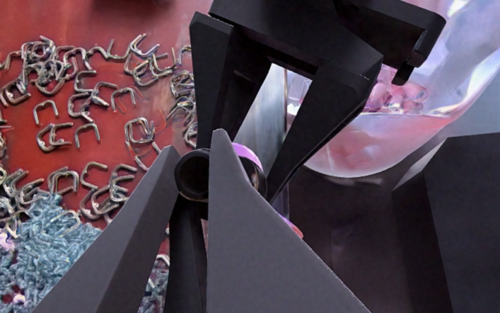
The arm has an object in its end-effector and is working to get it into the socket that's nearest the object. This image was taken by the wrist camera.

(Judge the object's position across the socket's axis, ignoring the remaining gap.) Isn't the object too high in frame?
No
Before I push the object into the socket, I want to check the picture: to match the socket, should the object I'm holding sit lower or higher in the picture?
higher
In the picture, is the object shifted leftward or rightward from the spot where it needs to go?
It's shifted rightward.
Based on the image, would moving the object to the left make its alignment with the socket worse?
No
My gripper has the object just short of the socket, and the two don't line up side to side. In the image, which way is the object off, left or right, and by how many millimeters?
Right, 4 mm
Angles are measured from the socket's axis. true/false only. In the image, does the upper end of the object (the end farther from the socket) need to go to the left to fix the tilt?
false
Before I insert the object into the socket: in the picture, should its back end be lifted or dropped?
Lifted
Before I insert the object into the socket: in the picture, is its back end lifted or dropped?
Dropped
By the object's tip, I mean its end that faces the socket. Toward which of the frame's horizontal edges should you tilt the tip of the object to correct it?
Toward the bottom edge
